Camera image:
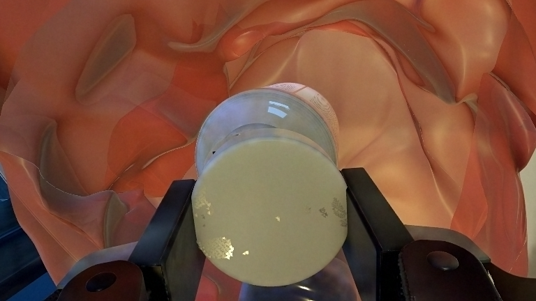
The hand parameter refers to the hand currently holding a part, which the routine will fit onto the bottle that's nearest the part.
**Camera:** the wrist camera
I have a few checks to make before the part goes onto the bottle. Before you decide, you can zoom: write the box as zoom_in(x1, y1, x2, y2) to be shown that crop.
zoom_in(130, 1, 430, 301)
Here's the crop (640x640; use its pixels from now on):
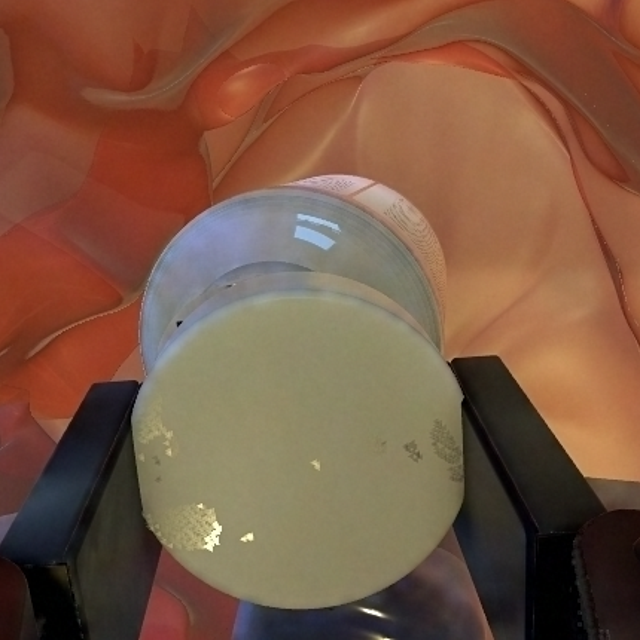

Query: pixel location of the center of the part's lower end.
(299, 423)

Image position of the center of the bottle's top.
(251, 385)

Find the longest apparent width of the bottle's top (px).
209 px

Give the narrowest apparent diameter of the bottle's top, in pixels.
190 px

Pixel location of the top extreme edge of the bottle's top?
(250, 282)

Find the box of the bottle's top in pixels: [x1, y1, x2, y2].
[153, 282, 356, 482]

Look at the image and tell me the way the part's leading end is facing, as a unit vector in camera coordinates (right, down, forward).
[0.00, -0.23, 0.97]

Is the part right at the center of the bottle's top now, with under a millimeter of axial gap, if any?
no

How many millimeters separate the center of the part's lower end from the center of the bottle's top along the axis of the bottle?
15.0 mm

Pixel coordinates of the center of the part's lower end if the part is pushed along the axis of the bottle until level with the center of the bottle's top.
(320, 386)

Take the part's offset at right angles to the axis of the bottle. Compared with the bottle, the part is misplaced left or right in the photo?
Right

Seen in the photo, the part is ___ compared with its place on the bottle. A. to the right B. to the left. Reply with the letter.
A

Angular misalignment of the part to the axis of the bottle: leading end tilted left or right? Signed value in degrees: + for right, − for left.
-12

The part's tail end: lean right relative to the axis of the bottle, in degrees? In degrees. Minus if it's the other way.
12
